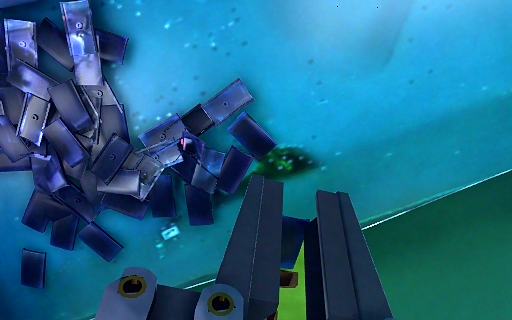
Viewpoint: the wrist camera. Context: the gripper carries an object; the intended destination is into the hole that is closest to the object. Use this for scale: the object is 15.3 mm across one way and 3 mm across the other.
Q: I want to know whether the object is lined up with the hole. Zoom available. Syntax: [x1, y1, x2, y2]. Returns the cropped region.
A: [220, 190, 350, 320]
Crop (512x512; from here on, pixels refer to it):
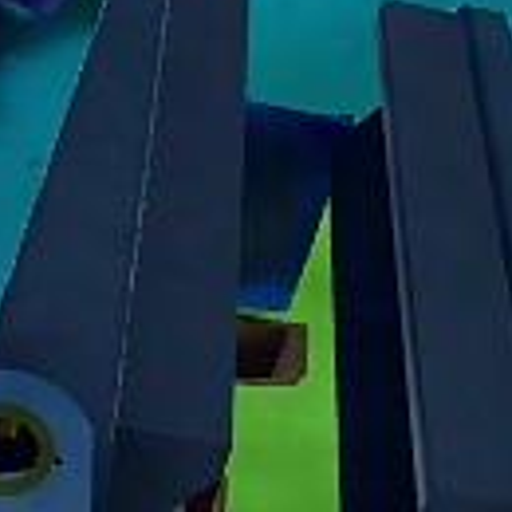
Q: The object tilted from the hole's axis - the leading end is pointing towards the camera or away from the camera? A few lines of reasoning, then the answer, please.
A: If it were straight, the object would be seen about 32° from end-on
It's seen about 45° from end-on
Its rear end leans 45 - 32 = 13° away from the camera, so its leading end points towards the camera
Answer: towards
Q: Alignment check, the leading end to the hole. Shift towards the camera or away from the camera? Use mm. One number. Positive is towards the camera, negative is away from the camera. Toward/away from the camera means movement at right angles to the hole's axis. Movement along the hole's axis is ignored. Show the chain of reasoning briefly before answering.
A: Leading end at (220, 296), hole at (202, 342)
Gap along the axis ≈ 3.3 mm
Pushed straight in, it lands at (216, 311)
Its miss has a component of 33.6 px away from the camera
Scale that way ≈ 8.02 px/mm
Offset = 33.6 / 8.02 = 4.2 mm
Answer: 4.2
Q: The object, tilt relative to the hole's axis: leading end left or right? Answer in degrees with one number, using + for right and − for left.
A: -1
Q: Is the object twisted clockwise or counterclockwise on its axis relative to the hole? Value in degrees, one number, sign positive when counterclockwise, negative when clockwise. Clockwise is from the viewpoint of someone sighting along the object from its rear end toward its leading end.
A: -1
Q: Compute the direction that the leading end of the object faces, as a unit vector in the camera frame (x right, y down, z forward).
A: [-0.19, 0.84, 0.51]
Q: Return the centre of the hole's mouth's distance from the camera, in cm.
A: 16.3 cm
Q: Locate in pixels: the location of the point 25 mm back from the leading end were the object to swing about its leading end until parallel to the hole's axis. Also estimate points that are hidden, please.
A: (258, 164)
